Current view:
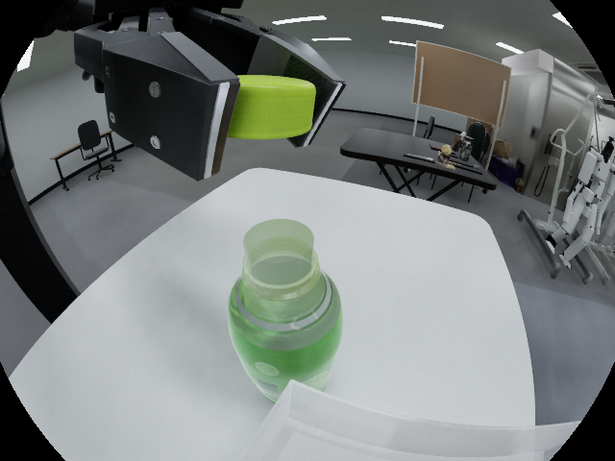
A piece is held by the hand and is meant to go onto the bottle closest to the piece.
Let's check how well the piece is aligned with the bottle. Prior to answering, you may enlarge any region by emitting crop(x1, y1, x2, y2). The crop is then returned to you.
crop(100, 0, 400, 300)
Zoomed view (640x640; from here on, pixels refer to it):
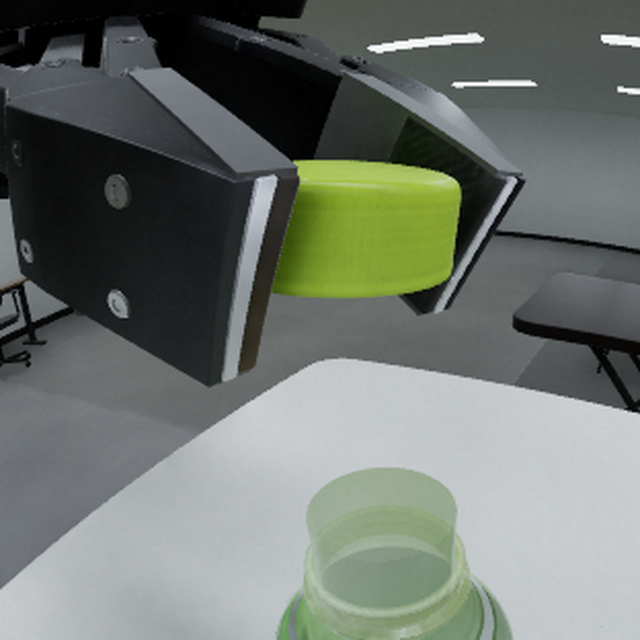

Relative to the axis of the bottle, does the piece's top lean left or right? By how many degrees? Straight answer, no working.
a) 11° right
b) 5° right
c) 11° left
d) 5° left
b

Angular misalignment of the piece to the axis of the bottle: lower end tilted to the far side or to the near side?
Far side
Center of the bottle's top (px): (381, 508)
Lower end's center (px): (337, 259)
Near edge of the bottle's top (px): (387, 561)
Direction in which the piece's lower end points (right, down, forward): [-0.13, 0.73, 0.67]
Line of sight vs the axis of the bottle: 52°
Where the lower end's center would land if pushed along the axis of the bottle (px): (356, 508)
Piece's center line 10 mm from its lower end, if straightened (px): (334, 185)
